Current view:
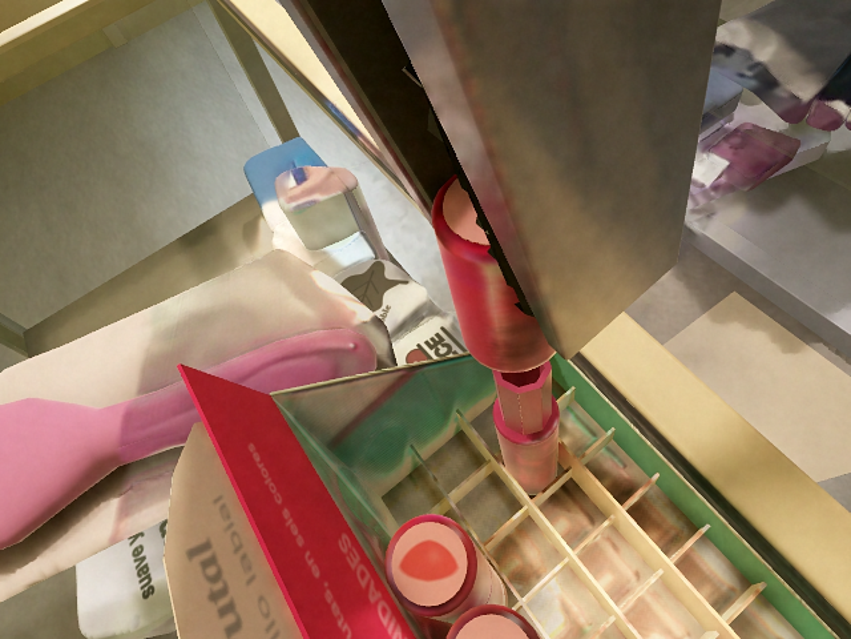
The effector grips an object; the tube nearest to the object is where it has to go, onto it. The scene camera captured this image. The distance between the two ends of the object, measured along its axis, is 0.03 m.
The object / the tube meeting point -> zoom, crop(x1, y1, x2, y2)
crop(390, 270, 630, 510)
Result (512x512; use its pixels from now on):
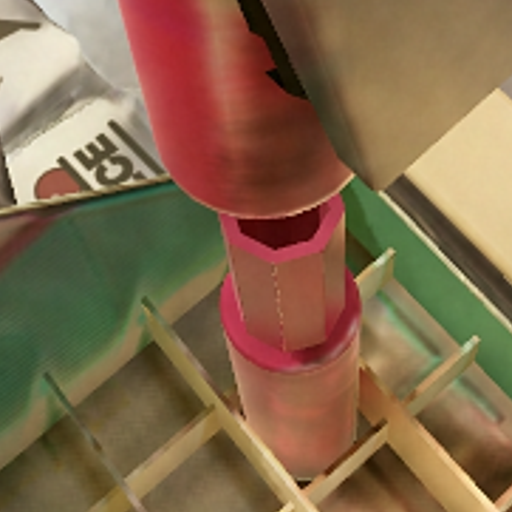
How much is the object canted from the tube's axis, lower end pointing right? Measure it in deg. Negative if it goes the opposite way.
0
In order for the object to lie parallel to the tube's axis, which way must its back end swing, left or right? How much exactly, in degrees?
0°
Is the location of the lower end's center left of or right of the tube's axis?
Left
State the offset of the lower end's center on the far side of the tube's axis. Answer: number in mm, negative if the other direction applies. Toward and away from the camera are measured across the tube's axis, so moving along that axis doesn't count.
-6.1
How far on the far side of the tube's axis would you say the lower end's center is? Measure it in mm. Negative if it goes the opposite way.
-6.1
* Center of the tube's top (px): (279, 204)
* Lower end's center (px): (261, 123)
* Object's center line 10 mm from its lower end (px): (253, 51)
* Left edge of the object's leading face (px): (154, 135)
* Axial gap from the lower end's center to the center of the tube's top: 27.0 mm
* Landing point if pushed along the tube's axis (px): (277, 260)
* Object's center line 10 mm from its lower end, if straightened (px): (253, 54)
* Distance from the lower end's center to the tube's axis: 6.1 mm
